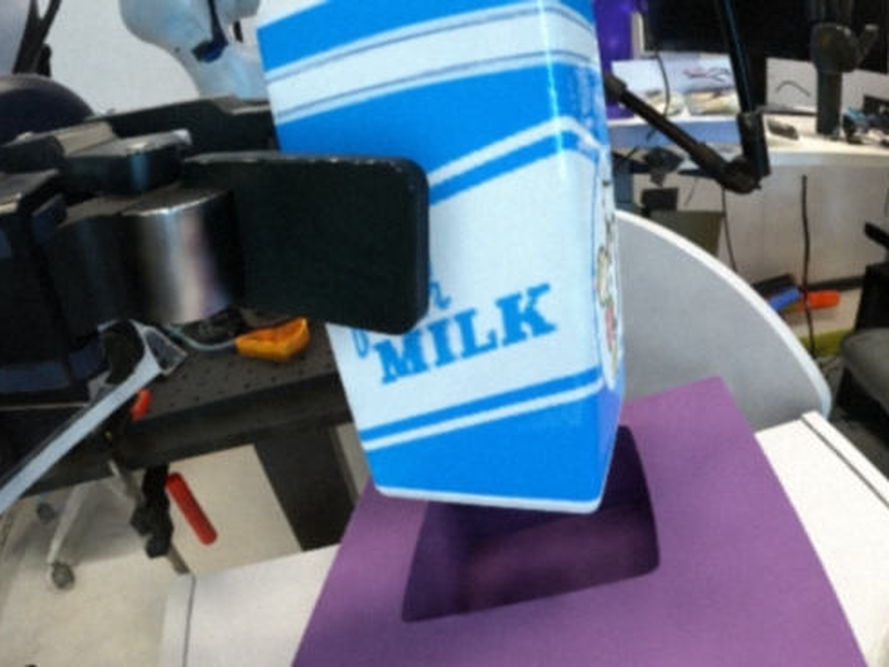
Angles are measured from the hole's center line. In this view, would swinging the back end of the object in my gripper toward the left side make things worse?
No
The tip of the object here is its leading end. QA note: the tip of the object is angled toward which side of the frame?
Left
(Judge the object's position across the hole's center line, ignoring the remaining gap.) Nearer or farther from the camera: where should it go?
nearer
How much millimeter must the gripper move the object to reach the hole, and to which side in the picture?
2.5 mm to the left
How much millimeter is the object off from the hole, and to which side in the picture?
2.5 mm to the right
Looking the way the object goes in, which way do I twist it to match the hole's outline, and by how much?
Counterclockwise, 13°
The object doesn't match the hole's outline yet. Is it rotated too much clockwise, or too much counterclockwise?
It's rotated too much clockwise.
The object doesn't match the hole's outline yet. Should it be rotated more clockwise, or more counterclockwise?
It should be rotated more counterclockwise.
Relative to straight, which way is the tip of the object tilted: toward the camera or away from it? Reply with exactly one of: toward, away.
away
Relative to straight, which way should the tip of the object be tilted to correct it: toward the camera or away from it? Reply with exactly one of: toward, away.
toward
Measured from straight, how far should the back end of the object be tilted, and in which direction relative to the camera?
6°, away from the camera
